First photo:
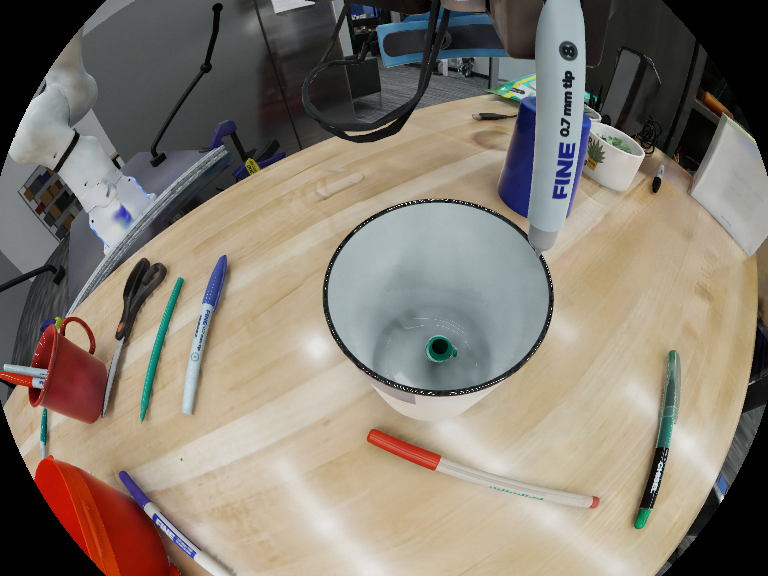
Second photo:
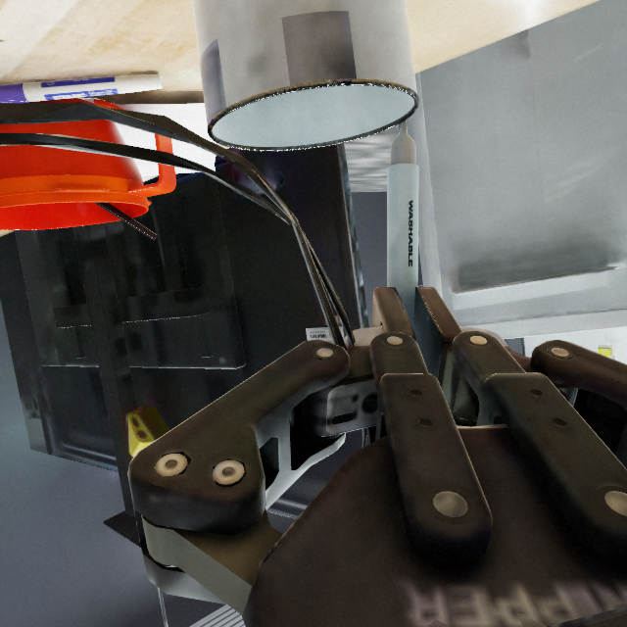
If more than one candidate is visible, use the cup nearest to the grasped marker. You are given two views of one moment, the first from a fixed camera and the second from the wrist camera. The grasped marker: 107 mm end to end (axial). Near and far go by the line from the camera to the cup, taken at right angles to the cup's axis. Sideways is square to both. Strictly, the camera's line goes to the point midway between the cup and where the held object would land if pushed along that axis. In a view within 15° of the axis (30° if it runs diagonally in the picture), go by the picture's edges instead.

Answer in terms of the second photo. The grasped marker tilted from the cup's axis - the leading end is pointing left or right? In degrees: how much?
right, 7°
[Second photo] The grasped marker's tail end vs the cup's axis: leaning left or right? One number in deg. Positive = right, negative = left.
-7
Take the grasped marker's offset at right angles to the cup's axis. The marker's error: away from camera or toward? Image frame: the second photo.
Toward the camera.
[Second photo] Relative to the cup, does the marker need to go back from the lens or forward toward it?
Back from the lens, 2 mm.
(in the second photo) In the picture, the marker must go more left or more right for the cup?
More left
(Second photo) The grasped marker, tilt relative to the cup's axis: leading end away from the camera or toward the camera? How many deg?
away, 5°
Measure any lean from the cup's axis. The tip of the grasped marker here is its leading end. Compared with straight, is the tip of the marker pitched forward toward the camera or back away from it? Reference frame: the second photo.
The tip is pitched back away from the camera.
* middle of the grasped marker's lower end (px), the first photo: (537, 256)
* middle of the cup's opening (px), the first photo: (440, 274)
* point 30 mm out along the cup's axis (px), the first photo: (444, 194)
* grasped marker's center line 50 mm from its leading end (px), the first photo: (559, 88)
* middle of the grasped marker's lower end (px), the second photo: (403, 123)
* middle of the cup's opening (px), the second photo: (313, 123)
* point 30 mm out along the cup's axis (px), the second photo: (323, 210)
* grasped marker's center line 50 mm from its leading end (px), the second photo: (402, 271)
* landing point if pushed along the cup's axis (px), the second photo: (401, 107)
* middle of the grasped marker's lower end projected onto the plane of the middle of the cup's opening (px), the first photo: (532, 267)
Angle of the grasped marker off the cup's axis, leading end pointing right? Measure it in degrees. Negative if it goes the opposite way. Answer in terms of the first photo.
+8
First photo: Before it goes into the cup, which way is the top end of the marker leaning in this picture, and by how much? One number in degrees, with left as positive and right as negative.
8°
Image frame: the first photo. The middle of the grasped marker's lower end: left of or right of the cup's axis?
right
